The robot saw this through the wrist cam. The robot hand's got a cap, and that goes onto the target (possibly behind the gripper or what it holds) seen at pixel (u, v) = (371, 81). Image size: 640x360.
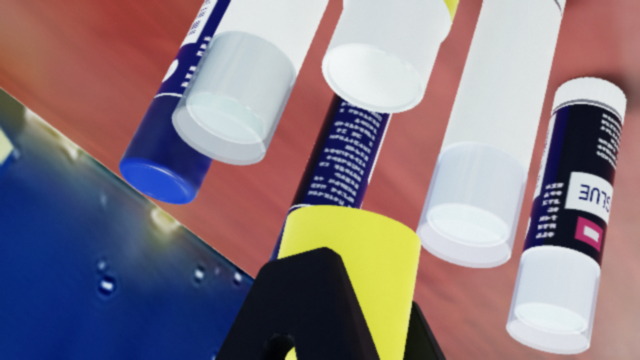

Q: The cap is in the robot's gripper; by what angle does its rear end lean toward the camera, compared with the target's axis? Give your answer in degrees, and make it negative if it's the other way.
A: -5
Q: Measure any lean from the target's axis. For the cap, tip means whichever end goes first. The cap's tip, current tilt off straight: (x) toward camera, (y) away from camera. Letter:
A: x
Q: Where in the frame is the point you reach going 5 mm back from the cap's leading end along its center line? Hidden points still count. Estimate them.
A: (348, 257)
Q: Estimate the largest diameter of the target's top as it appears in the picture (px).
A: 106 px
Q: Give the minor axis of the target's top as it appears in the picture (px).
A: 63 px
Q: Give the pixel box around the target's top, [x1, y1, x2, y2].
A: [321, 44, 424, 114]
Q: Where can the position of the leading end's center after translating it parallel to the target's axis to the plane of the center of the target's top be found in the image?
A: (403, 83)
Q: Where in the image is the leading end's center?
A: (353, 232)
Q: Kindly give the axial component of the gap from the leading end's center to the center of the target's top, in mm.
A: 35.4 mm
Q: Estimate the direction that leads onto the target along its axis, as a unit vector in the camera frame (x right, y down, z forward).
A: [0.31, -0.83, 0.46]
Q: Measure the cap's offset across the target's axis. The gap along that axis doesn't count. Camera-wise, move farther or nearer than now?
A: Farther
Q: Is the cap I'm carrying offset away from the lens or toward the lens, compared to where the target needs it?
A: It's offset toward the lens.
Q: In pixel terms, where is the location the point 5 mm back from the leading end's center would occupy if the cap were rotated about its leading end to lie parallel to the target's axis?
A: (345, 256)
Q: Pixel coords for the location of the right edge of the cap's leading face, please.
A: (419, 247)
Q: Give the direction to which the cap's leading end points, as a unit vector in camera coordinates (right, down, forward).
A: [0.20, -0.90, 0.38]
